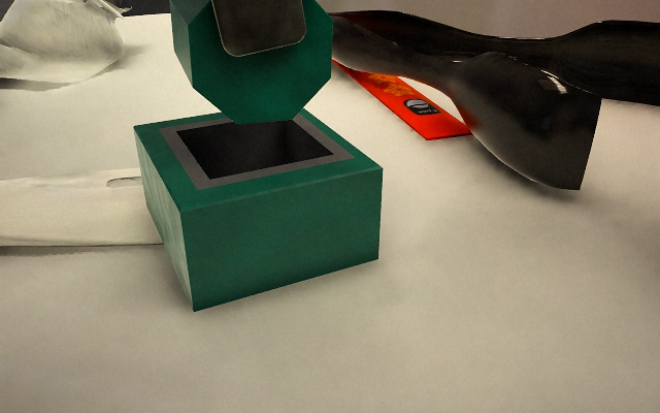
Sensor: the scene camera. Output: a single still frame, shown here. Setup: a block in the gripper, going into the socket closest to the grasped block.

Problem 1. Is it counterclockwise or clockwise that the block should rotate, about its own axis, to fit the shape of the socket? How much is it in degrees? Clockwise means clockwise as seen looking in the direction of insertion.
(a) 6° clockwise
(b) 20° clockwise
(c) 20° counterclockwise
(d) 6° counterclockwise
d
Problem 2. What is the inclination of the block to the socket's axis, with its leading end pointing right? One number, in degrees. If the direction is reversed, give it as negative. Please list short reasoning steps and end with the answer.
Leading end at (249, 99)
10 mm back along its center line: (248, 68)
If it were straight, that would be at (247, 68)
The difference has a component of 1.2 px right
At about 3.31 px/mm, that's 1.2 / 3.31 = 0.4 mm
Its tail end leans asin(0.4 / 10) = 2° that way, so its leading end points left
Answer: -2
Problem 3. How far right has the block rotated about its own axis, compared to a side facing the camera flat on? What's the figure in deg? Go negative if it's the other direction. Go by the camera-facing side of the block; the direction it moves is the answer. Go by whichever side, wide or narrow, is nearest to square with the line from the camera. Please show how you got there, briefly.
Across its leading end, its midline runs from (218, 102) to (278, 97)
Square to the camera, that would run from (217, 100) to (279, 99)
So it's rolled about 13° right
Answer: 13
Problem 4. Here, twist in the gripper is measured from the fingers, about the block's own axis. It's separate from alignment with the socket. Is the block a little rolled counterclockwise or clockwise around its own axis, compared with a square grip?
counterclockwise
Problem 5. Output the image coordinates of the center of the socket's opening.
(251, 142)
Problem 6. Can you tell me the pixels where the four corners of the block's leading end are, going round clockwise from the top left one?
(207, 83), (263, 79), (297, 119), (231, 125)
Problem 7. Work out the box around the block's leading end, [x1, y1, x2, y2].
[207, 79, 297, 125]
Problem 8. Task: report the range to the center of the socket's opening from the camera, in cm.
19.5 cm
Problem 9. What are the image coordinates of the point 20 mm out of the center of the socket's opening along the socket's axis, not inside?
(247, 82)
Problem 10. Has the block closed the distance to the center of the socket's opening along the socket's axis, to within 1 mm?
no
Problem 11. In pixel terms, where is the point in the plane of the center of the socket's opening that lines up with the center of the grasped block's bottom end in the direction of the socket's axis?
(252, 143)
